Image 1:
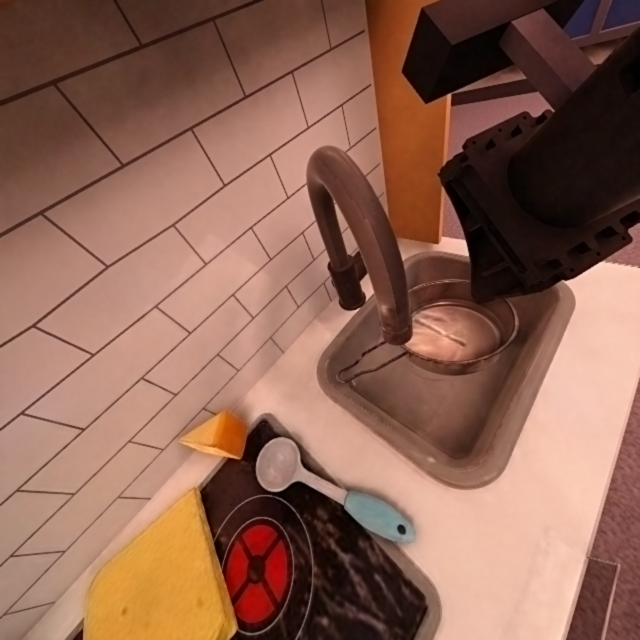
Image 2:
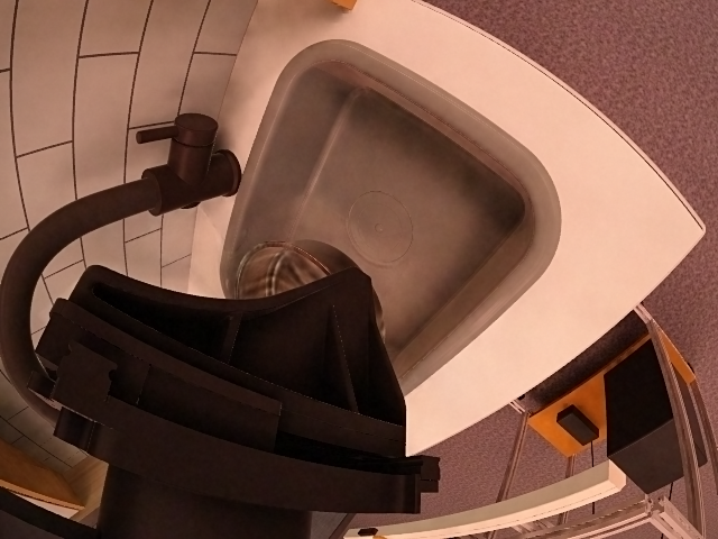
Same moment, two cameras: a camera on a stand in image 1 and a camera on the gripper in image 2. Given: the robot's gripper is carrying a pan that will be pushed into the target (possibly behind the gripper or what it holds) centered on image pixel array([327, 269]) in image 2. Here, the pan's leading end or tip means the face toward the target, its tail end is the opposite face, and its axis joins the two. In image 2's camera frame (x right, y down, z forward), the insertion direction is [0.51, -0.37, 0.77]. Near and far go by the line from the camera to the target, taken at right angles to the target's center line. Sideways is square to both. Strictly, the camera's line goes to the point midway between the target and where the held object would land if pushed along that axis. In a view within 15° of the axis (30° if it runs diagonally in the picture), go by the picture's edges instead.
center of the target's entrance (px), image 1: [435, 330]
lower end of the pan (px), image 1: [446, 336]
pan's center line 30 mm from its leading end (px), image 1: [446, 314]
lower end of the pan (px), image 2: [323, 311]
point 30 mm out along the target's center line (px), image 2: [296, 289]
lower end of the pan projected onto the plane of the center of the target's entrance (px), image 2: [338, 299]
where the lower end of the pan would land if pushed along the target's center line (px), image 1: [445, 345]
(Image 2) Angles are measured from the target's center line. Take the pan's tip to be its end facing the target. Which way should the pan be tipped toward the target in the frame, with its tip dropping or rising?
rising
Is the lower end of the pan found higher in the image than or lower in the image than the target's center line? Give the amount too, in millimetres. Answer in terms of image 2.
lower, 19.2 mm
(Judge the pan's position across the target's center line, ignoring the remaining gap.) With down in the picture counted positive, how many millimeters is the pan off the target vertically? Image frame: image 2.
19.2 mm
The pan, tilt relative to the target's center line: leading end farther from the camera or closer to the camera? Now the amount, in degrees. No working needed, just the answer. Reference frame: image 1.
closer, 4 degrees
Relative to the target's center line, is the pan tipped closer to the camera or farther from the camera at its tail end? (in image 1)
farther
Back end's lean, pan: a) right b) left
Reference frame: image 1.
b
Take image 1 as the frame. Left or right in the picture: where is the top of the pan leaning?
Left
